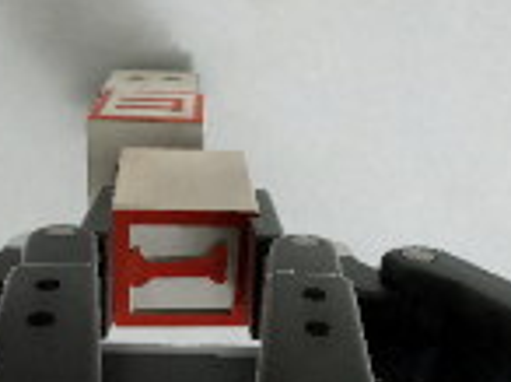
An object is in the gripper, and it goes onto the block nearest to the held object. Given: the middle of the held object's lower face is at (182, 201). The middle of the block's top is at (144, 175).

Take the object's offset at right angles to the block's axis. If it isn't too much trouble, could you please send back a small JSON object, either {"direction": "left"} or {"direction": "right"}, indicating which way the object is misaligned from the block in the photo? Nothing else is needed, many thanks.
{"direction": "right"}
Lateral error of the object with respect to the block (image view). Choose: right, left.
Right
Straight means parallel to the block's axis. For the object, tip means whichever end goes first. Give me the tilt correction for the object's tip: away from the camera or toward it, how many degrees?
Away from the camera, 5°
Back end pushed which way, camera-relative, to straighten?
Toward the camera.
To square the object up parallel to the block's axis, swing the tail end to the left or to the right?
left
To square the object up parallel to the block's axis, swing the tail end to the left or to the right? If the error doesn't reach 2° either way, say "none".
left
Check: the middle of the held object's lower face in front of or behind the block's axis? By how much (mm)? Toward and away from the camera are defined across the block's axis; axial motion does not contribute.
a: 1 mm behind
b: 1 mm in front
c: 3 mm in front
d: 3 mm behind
d
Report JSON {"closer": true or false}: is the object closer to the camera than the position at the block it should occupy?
{"closer": false}
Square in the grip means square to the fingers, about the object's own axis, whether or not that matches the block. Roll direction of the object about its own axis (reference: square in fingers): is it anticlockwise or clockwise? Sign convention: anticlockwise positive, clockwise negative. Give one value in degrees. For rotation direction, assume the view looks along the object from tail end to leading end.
0
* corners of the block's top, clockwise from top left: (84, 116), (205, 121), (201, 229), (87, 226)
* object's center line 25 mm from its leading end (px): (183, 258)
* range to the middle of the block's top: 16.4 cm
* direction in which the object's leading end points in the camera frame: [-0.08, -0.42, 0.90]
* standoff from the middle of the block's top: 5 mm
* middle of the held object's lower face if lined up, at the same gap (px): (142, 182)
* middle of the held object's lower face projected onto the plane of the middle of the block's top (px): (182, 193)
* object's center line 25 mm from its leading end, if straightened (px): (177, 249)
